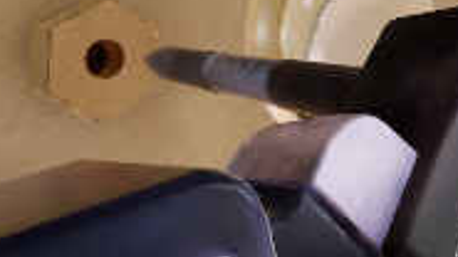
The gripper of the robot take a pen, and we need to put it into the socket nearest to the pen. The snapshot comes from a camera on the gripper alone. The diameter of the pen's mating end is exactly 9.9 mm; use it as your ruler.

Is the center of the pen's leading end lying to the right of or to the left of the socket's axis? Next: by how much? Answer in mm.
4.1 mm right
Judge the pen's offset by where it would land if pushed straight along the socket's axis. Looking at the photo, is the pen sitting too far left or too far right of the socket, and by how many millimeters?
Too far right, 4.1 mm
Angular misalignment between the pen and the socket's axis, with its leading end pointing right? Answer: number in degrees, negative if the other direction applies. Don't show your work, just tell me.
-2
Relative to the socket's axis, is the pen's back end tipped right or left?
right
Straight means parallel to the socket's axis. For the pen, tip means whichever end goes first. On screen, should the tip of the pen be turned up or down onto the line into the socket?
down
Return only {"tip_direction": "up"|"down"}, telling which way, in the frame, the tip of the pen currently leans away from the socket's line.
{"tip_direction": "up"}
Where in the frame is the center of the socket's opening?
(105, 58)
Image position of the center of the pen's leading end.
(146, 59)
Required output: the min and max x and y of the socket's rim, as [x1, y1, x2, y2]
[85, 38, 124, 78]
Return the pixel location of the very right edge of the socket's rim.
(125, 58)
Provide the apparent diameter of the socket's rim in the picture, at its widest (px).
41
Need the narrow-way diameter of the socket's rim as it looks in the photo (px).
39
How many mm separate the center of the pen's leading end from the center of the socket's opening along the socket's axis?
Hard to tell when looking along the axis: probably 26 to 51 mm. A look from the side would help.
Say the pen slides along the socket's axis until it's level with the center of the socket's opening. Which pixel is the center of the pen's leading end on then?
(117, 57)
